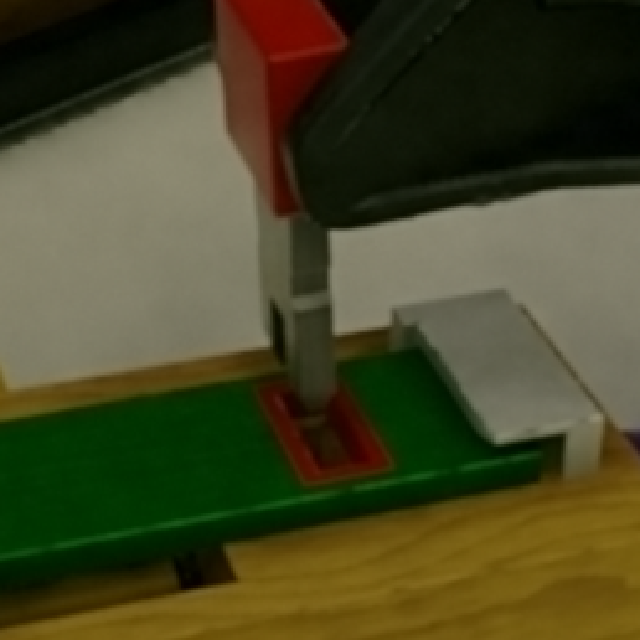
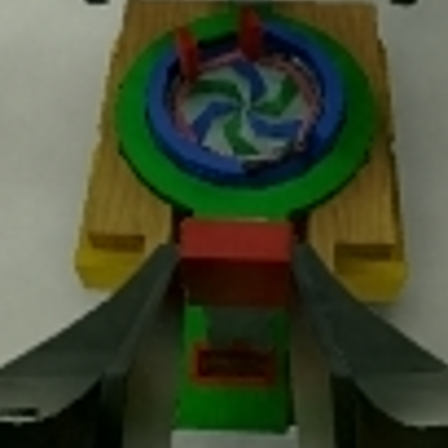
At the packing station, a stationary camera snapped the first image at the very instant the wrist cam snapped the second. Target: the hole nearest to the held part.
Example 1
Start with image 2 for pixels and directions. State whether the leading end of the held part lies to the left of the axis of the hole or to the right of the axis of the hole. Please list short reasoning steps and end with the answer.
Lower end at [241, 347], hole at [233, 363]
Gap along the axis ≈ 6.1 mm
Pushed straight in, it lands at [241, 355]
Its miss has a component of 7.3 px to the right
Scale that way ≈ 3.82 px/mm
Offset = 7.3 / 3.82 = 1.9 mm
Answer: Right
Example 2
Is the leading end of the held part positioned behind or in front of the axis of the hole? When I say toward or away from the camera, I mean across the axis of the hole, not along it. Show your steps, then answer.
Image 2: lower end at [241, 347], hole at [233, 363]
Image 1: lower end at [300, 383], hole at [321, 426]
Let g be the gap along the axis, d the offset away from image 2's camera, and s the offset to the right in image 2
s ≈ 1.9 mm
In image 2 it looks 4.1 mm out along the axis: 0.32 g + 0.95 d - 0.01 s = 4.1
In image 1 it looks 5.5 mm out along the axis: 0.82 g - 0.21 d + 0.54 s = 5.5
Solving: g = 6.0 mm, d = 2.3 mm
Answer: Behind
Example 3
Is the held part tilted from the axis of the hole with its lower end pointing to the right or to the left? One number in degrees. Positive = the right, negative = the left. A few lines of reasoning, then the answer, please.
Lower end at [241, 347]
50 mm back along its center line: [236, 243]
If it were straight, that would be at [241, 255]
The difference has a component of 5.4 px to the left
At about 5.11 px/mm, that's 5.4 / 5.11 = 1.1 mm
Its rear end leans asin(1.1 / 50) = 1° that way, so its lower end points to the right
Answer: 1
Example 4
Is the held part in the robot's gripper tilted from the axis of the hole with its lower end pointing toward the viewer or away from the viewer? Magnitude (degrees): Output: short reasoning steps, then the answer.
If it were straight, the held part would be seen about 20° from end-on
It's seen about 23° from end-on
Its rear end leans 23 - 20 = 3° away from the viewer, so its lower end points toward the viewer
Answer: 3° toward
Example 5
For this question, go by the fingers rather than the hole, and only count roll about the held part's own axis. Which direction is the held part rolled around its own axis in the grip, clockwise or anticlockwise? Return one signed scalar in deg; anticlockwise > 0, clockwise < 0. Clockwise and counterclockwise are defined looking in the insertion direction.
-1
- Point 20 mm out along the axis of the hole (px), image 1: [323, 294]
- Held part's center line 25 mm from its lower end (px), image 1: [291, 215]
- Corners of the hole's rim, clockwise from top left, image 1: [277, 394], [324, 385], [368, 460], [318, 469]
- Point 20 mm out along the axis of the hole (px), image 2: [233, 335]
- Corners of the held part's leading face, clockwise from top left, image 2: [213, 340], [269, 342], [269, 354], [212, 352]
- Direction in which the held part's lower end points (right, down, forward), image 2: [0.03, 0.56, 0.83]
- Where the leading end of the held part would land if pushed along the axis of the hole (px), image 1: [300, 421]
